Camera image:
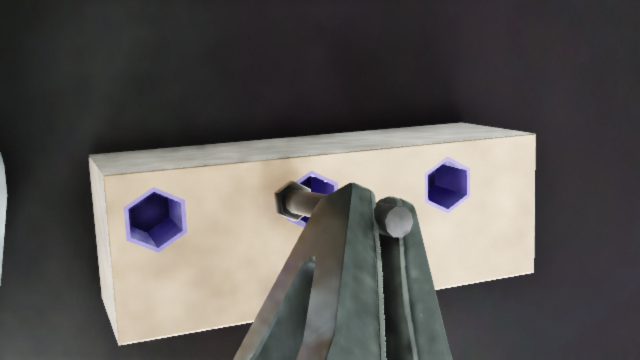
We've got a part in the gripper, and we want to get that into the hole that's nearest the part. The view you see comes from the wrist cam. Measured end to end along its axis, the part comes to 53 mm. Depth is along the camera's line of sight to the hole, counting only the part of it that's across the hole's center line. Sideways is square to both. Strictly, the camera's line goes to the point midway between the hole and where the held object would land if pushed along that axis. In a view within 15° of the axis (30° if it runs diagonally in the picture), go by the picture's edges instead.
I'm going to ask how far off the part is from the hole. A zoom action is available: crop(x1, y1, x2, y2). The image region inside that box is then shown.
crop(210, 120, 370, 280)
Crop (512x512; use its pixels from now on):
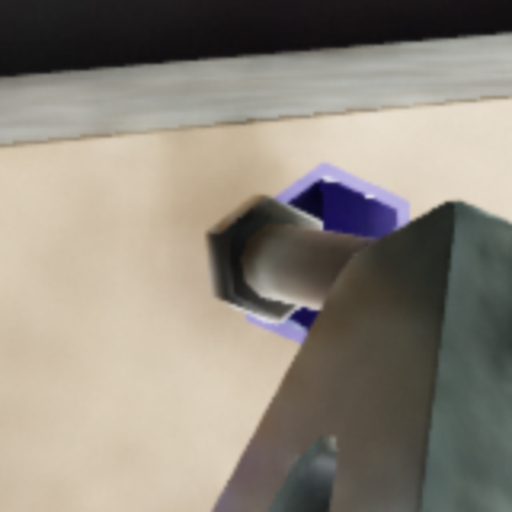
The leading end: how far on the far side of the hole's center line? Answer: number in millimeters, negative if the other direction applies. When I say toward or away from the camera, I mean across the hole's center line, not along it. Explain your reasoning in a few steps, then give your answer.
Leading end at (256, 256), hole at (328, 260)
Gap along the axis ≈ 3.2 mm
Pushed straight in, it lands at (242, 249)
Its miss has a component of 81.5 px to the near side
Scale that way ≈ 12.28 px/mm
Offset = 81.5 / 12.28 = 6.6 mm
Answer: -6.6
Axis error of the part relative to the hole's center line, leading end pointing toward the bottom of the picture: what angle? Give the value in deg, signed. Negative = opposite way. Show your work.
Leading end at (256, 256)
10 mm back along its center line: (306, 266)
If it were straight, that would be at (303, 282)
The difference has a component of 14.8 px toward the top of the picture
At about 14.38 px/mm, that's 14.8 / 14.38 = 1.0 mm
Its back end leans asin(1.0 / 10) = 6° that way, so its leading end points toward the bottom of the picture
Answer: 6
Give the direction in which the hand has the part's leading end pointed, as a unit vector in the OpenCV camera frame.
[-0.39, -0.04, 0.92]
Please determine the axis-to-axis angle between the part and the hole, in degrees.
6°
